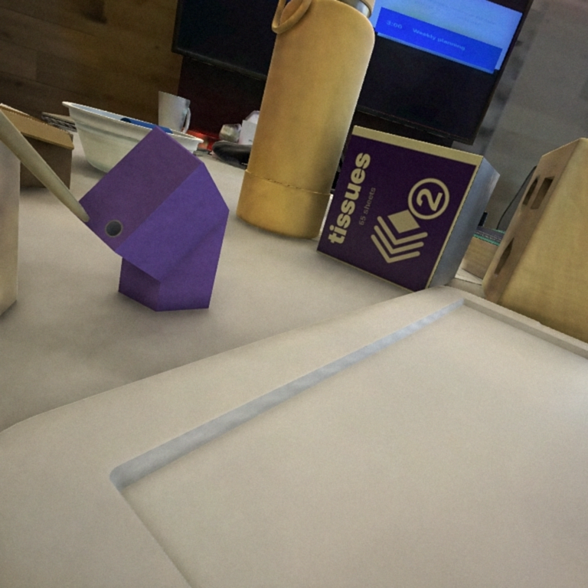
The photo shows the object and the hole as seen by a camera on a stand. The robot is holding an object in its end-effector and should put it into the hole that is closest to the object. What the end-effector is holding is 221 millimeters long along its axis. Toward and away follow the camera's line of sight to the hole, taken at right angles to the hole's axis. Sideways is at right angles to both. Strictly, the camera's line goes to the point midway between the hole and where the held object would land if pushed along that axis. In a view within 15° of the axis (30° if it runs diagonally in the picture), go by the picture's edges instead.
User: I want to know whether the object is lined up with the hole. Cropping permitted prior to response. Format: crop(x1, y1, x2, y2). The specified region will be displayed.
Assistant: crop(30, 180, 150, 300)
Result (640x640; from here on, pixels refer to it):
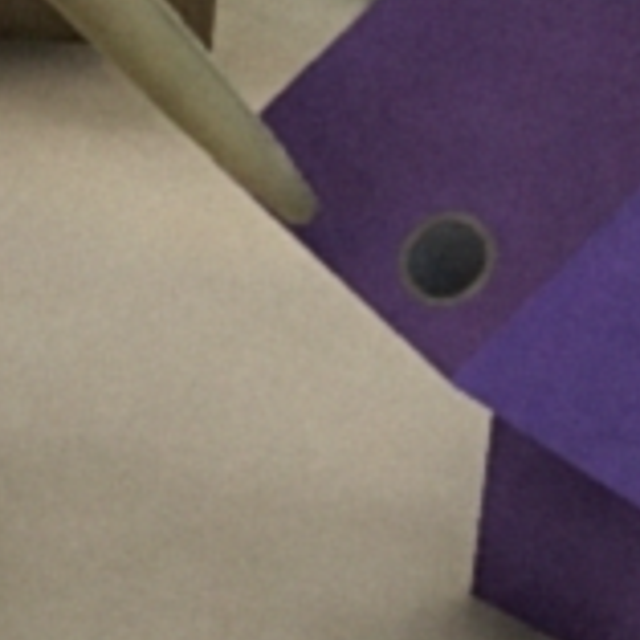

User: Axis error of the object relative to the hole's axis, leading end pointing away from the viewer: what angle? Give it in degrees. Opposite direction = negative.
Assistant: 9

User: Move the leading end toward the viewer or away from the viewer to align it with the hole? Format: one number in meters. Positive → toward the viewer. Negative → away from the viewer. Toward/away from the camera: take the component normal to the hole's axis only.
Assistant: 0.0090

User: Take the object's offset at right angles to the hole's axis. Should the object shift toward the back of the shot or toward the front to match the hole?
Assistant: Toward the front

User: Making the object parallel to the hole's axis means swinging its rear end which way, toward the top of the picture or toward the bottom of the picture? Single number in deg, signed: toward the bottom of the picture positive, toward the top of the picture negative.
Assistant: 7

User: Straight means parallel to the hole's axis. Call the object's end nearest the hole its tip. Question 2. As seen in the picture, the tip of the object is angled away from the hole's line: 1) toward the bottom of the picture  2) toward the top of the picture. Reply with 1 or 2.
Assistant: 1

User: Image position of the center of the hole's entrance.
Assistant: [446, 259]

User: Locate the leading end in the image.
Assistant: [301, 210]

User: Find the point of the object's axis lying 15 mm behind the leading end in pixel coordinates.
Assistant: [198, 98]

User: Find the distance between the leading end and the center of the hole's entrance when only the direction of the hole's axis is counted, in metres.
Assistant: 0.0019 m

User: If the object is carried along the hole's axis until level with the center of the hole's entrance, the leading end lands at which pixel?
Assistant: [319, 223]

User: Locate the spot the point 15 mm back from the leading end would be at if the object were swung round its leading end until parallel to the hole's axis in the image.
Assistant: [144, 98]

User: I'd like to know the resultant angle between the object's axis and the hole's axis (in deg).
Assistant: 12°
